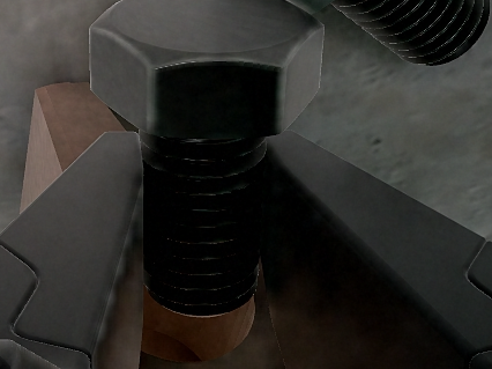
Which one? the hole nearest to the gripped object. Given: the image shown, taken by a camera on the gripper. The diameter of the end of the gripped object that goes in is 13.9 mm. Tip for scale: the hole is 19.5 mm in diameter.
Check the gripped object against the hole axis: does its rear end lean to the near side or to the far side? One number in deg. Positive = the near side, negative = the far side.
-10.9
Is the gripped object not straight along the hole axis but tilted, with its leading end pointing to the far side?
no
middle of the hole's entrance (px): (173, 290)
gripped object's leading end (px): (199, 285)
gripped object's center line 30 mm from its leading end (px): (207, 49)
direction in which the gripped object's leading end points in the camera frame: [0.03, 0.93, 0.37]
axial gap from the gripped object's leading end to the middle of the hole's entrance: 1.9 mm
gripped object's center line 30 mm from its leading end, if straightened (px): (260, 88)
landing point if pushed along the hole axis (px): (196, 295)
